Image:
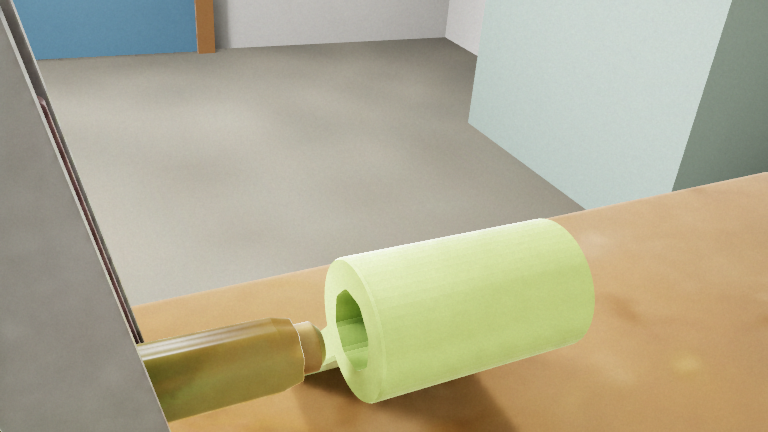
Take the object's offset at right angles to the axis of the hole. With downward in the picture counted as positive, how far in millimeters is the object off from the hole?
+1.2 mm
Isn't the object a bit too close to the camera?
No
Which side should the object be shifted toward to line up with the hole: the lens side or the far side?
the lens side
